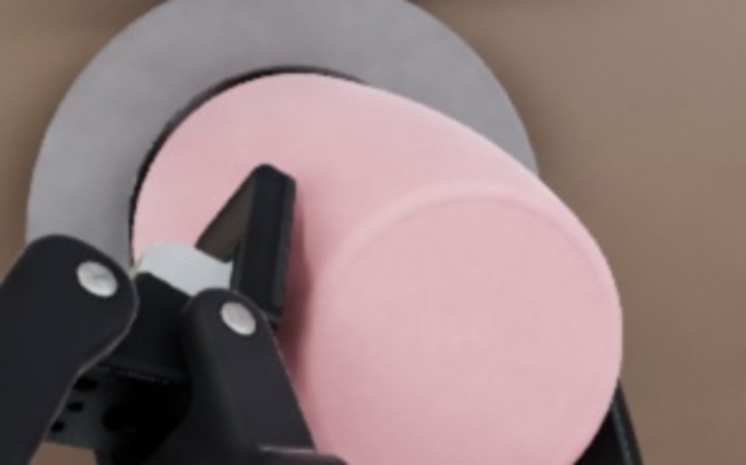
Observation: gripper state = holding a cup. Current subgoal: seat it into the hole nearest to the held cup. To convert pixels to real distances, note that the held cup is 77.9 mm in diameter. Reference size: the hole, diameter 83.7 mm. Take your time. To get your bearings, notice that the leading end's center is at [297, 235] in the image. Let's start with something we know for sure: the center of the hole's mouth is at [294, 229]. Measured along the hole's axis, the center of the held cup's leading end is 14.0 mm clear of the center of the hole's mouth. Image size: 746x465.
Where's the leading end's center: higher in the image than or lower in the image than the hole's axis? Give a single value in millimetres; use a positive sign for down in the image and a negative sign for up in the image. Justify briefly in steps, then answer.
Leading end at [297, 235], hole at [294, 229]
Gap along the axis ≈ 14.0 mm
Pushed straight in, it lands at [291, 232]
Its miss has a component of 2.4 px down in the image
Scale that way ≈ 3.96 px/mm
Offset = 2.4 / 3.96 = 0.6 mm
Answer: 0.6
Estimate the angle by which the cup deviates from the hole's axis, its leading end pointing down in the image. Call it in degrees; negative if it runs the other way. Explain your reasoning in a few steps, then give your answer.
Leading end at [297, 235]
50 mm back along its center line: [359, 279]
If it were straight, that would be at [321, 250]
The difference has a component of 29.2 px down in the image
At about 5.13 px/mm, that's 29.2 / 5.13 = 5.7 mm
Its back end leans asin(5.7 / 50) = 7° that way, so its leading end points up in the image
Answer: -7
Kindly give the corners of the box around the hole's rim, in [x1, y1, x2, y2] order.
[126, 65, 455, 396]
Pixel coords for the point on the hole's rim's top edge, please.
[294, 64]
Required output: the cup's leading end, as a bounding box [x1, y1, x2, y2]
[132, 73, 447, 393]
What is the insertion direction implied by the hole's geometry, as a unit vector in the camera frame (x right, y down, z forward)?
[-0.14, 0.02, 0.99]
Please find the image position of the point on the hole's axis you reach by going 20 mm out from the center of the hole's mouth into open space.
[302, 234]
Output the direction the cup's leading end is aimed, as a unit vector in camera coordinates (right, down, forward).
[-0.29, -0.09, 0.95]
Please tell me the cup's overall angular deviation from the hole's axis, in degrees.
11°
